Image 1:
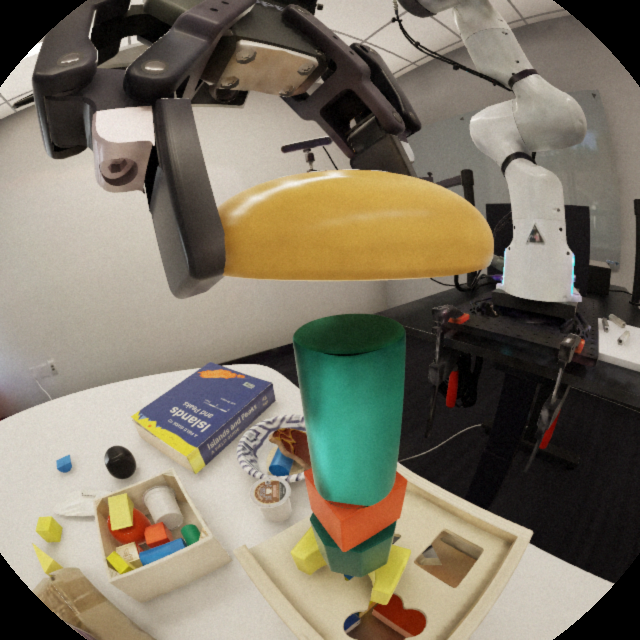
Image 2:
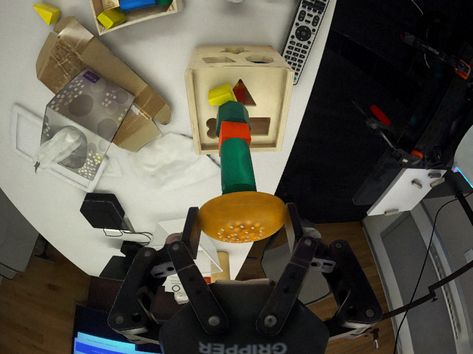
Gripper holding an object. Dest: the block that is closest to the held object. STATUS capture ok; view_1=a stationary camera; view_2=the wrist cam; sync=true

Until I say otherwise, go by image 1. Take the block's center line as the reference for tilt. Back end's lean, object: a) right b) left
a
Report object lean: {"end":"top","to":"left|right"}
{"end":"top","to":"right"}
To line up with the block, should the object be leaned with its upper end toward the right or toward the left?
Its upper end should be leaned toward the left.
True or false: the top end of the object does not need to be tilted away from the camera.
False
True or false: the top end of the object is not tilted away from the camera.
True
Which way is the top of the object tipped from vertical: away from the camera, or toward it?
toward
